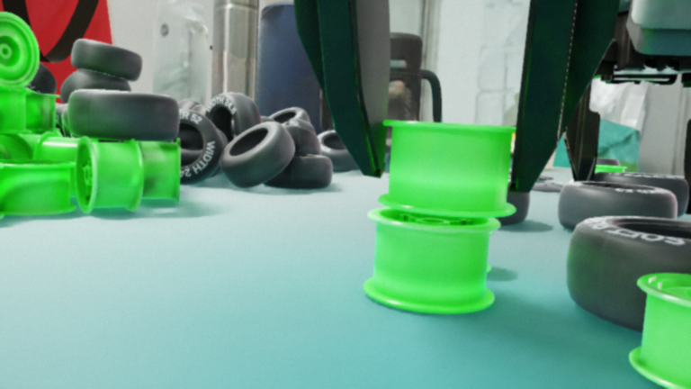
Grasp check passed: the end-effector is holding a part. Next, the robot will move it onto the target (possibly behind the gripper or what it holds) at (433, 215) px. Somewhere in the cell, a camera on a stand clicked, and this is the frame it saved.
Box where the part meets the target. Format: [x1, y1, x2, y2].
[240, 40, 520, 320]
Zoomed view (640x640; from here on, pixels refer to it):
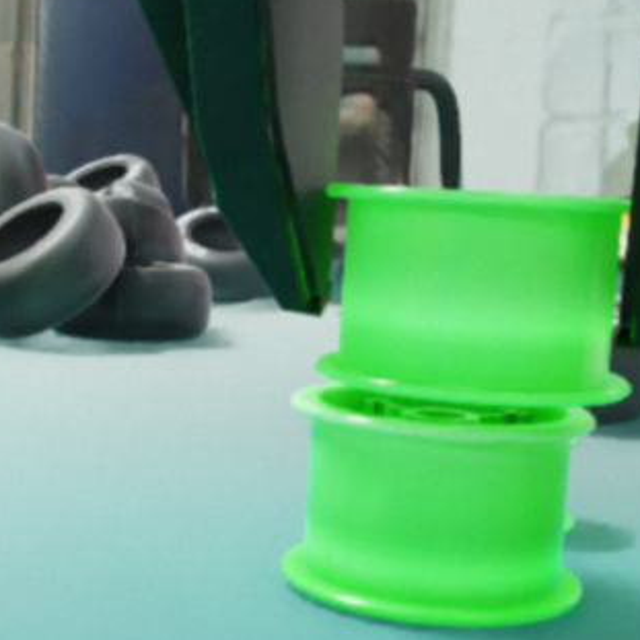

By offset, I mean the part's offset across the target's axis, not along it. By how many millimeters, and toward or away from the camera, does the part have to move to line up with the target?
4 mm away from the camera.

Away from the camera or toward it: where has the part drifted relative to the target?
Toward it

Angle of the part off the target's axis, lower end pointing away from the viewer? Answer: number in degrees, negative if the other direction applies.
1

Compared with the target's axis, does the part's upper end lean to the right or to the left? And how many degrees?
0°

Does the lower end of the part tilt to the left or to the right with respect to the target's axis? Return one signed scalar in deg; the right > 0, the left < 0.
0

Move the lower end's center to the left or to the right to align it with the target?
left

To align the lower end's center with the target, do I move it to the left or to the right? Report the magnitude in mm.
3 mm left
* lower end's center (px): (469, 381)
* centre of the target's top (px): (441, 402)
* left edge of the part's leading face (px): (315, 369)
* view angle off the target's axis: 82°
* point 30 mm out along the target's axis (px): (459, 134)
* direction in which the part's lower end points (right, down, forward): [-0.05, 0.99, 0.13]
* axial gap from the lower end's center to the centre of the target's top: 3 mm
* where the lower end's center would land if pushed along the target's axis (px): (467, 409)
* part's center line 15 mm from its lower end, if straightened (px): (479, 244)
